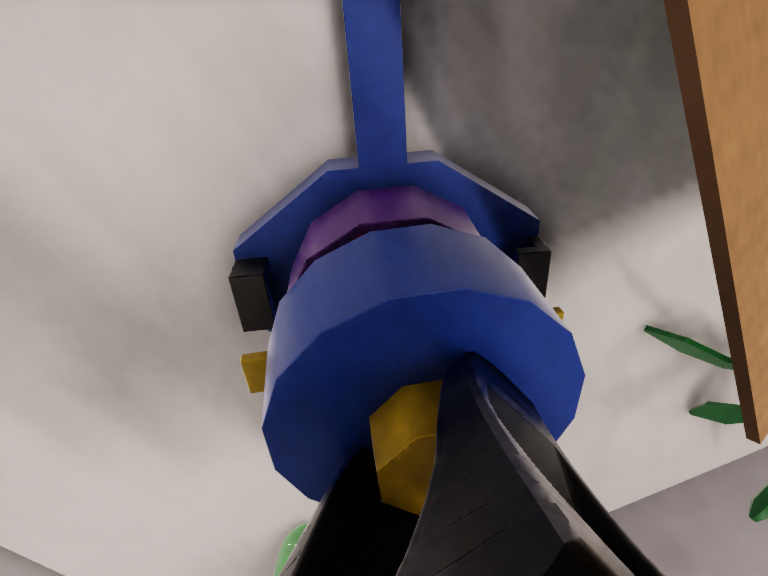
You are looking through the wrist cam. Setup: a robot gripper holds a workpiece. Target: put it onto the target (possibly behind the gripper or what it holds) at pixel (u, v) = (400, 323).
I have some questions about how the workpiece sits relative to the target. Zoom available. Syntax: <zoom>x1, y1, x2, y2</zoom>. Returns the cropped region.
<zoom>190, 116, 650, 576</zoom>
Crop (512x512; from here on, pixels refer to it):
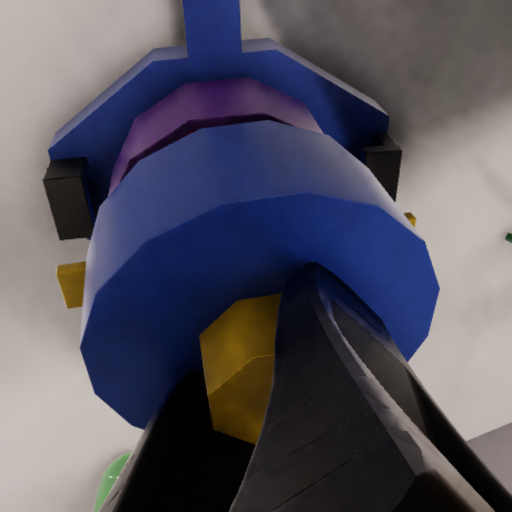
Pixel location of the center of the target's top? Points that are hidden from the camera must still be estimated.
(234, 230)
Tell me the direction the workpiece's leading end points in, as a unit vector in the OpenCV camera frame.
[-0.15, -0.55, 0.82]
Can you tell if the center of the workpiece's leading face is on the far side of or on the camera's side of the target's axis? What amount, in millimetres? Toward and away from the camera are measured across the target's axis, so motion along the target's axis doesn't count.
2.7 mm to the far side
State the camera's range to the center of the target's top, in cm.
12.9 cm
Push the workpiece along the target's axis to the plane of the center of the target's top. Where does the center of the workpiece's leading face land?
(237, 239)
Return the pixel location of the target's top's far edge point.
(251, 320)
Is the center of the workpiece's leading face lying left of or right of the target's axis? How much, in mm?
0.4 mm right
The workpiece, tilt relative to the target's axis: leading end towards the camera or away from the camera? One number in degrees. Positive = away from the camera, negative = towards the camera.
-3
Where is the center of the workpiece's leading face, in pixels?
(240, 255)
